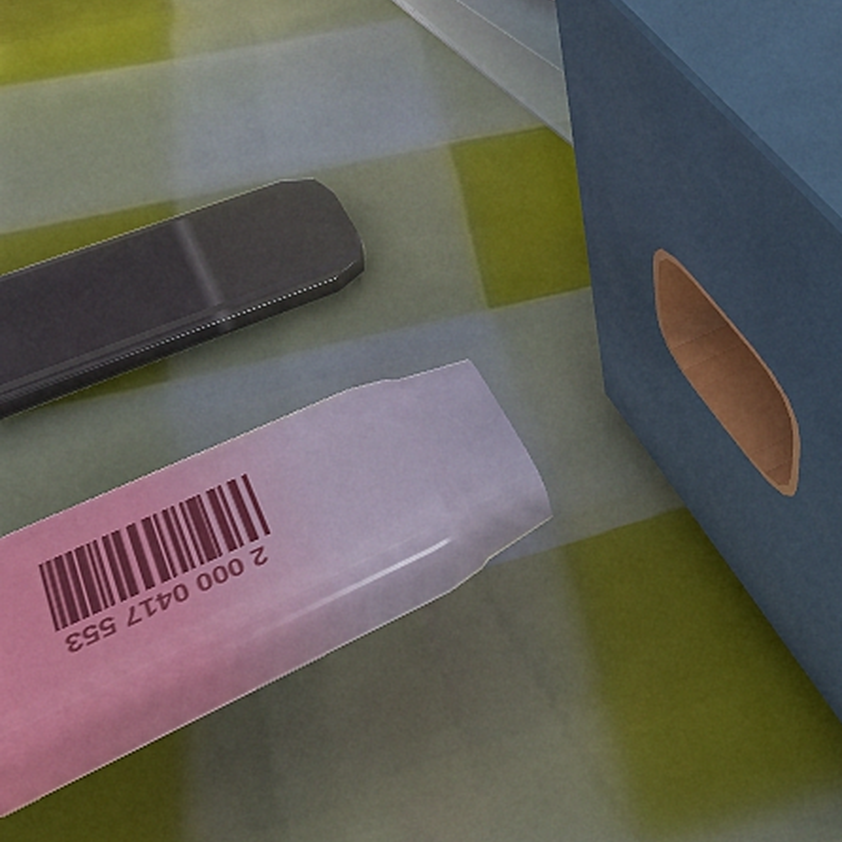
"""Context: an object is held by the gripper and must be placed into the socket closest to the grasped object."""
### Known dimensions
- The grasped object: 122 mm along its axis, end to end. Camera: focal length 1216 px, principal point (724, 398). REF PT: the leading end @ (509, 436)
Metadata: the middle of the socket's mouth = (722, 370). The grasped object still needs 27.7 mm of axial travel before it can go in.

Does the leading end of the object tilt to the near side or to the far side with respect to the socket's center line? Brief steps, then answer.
Leading end at (509, 436)
50 mm back along its center line: (43, 652)
If it were straight, that would be at (36, 648)
The difference has a component of 4.4 px to the far side
At about 2.4 px/mm, that's 4.4 / 2.4 = 1.8 mm
Its tail end leans asin(1.8 / 50) = 2° that way, so its leading end points to the near side
Final answer: Near side

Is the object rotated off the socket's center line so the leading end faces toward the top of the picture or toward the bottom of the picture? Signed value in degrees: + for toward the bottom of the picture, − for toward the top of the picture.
-1

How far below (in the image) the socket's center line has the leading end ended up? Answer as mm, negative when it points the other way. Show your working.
Leading end at (509, 436), socket at (722, 370)
Gap along the axis ≈ 27.7 mm
Pushed straight in, it lands at (723, 340)
Its miss has a component of 27.3 px toward the top of the picture
Scale that way ≈ 8.35 px/mm
Offset = 27.3 / 8.35 = 3.3 mm
Final answer: -3.3

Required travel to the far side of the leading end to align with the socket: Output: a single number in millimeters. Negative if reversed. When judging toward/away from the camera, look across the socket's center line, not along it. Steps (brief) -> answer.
Leading end at (509, 436), socket at (722, 370)
Gap along the axis ≈ 27.7 mm
Pushed straight in, it lands at (723, 340)
Its miss has a component of 14.2 px to the near side
Scale that way ≈ 2.86 px/mm
Offset = 14.2 / 2.86 = 5.0 mm
Final answer: 5.0
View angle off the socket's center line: 70 degrees
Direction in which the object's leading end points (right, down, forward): [0.86, -0.41, 0.30]
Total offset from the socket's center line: 6.0 mm
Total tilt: 2 degrees
